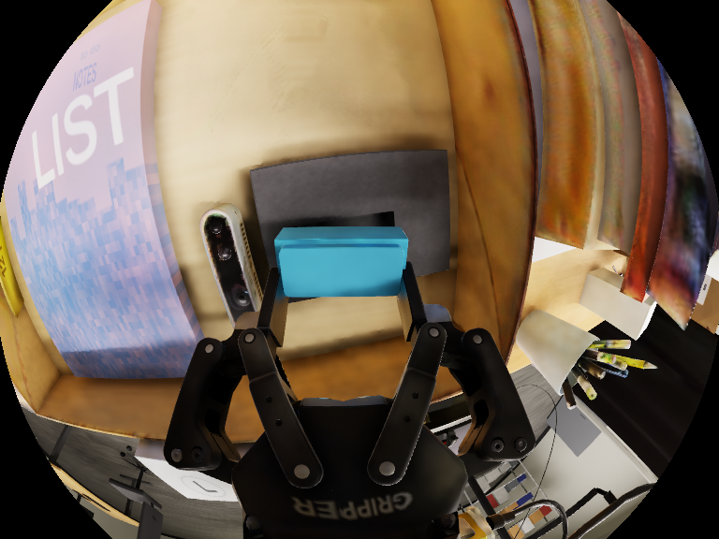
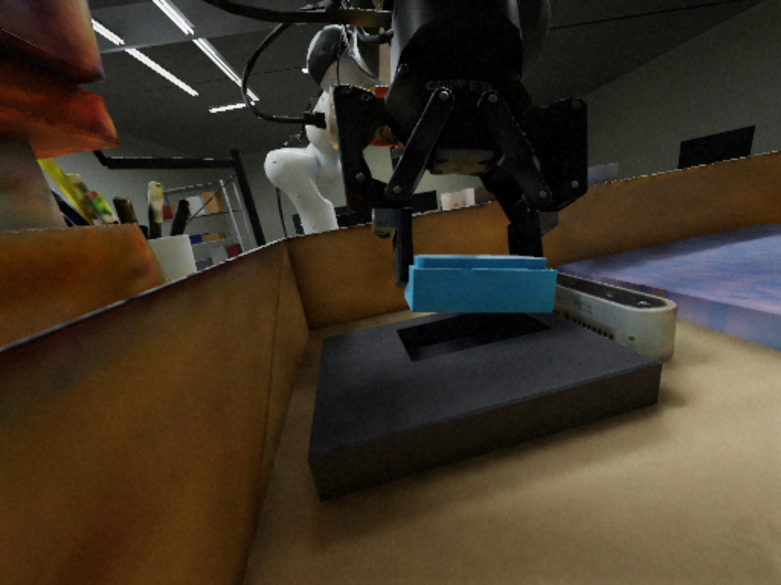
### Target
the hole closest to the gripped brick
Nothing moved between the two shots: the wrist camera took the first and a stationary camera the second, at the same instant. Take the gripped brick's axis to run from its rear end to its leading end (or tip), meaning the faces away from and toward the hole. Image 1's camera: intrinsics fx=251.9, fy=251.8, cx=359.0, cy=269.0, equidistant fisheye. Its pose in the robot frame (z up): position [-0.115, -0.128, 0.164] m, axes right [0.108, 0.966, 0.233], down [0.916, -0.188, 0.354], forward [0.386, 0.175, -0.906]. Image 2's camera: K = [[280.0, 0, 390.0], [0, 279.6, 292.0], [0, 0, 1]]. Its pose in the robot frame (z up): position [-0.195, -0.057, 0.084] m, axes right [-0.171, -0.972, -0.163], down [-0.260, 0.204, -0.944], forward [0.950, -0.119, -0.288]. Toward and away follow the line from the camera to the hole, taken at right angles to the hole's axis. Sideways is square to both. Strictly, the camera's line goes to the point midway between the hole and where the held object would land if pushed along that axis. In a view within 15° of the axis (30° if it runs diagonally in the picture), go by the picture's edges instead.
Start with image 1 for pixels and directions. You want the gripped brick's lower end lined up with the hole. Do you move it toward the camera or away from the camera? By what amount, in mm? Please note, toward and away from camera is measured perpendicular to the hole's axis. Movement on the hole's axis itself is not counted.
Away, 2 mm
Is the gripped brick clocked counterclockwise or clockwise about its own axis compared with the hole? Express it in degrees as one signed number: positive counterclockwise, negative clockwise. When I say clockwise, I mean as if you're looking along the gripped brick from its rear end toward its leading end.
-7
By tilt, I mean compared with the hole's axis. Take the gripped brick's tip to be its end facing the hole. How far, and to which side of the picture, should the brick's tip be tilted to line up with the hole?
12° to the left
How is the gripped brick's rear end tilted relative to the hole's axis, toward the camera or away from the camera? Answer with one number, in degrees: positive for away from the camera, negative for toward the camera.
0
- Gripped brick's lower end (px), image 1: [341, 253]
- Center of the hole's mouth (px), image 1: [343, 248]
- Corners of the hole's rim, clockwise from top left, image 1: [281, 229], [393, 210], [397, 265], [293, 285]
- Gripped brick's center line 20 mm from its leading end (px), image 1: [341, 270]
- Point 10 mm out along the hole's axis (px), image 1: [346, 252]
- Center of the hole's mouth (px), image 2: [467, 329]
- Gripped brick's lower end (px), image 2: [471, 304]
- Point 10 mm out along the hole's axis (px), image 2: [465, 311]
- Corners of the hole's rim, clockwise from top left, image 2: [396, 330], [508, 304], [552, 328], [411, 362]
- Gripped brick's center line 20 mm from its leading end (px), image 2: [474, 264]
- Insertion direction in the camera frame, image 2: [0.16, 0.94, 0.29]
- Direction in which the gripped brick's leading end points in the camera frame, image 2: [-0.01, 0.98, 0.19]
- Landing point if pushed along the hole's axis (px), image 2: [473, 328]
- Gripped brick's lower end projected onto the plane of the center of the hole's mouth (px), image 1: [338, 247]
